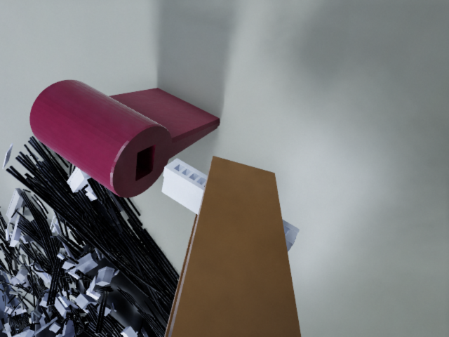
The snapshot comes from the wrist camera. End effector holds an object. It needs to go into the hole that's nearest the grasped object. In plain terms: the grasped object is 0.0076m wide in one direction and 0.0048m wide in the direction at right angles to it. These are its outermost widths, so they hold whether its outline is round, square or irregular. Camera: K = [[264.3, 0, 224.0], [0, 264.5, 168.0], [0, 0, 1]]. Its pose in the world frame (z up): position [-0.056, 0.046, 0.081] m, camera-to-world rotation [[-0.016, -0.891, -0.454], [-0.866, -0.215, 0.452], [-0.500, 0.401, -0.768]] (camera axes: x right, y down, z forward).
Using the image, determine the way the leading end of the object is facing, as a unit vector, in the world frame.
[0.32, 0.94, 0.04]
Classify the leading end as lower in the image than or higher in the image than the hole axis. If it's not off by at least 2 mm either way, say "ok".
ok
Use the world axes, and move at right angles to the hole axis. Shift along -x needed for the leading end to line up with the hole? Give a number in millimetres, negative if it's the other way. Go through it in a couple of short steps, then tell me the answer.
Move down in the image ≈ 0.5 mm, along [-0.68, 0.21, 0.70]
Move farther from the camera ≈ 4.8 mm, along [-0.67, 0.20, -0.71]
x: 0.5 × -0.68 + 4.8 × -0.67 = -3.6 mm
=> 3.6
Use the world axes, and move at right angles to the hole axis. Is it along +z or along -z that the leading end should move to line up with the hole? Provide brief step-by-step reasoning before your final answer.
Move down in the image ≈ 0.5 mm, along [-0.68, 0.21, 0.70]
Move farther from the camera ≈ 4.8 mm, along [-0.67, 0.20, -0.71]
z: 0.5 × 0.7 + 4.8 × -0.71 = -3.1 mm
=> -z
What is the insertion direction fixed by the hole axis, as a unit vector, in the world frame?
[0.29, 0.96, 0.00]
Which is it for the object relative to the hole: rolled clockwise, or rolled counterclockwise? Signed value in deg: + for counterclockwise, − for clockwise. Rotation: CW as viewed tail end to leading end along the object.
1
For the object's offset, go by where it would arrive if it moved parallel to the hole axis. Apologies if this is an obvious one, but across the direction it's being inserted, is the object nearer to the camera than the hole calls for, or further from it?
nearer
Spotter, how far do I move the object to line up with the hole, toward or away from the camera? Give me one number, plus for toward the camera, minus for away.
-4.8 mm
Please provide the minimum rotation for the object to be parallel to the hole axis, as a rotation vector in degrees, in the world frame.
[-2, 1, 2]
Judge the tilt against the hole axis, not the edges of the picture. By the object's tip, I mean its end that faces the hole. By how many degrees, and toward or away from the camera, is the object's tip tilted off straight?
3 degrees, toward the camera.
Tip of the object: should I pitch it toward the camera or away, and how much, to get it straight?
Away, 3°
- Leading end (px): (168, 174)
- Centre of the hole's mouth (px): (145, 162)
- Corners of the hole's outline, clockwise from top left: (137, 152), (155, 144), (152, 171), (135, 181)
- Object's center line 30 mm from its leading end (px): (283, 244)
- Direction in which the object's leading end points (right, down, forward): [-0.84, -0.47, 0.25]
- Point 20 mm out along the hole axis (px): (207, 201)
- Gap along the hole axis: 9.9 mm
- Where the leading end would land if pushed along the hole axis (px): (137, 155)
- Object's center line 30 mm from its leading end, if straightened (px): (283, 245)
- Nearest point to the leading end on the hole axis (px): (174, 181)
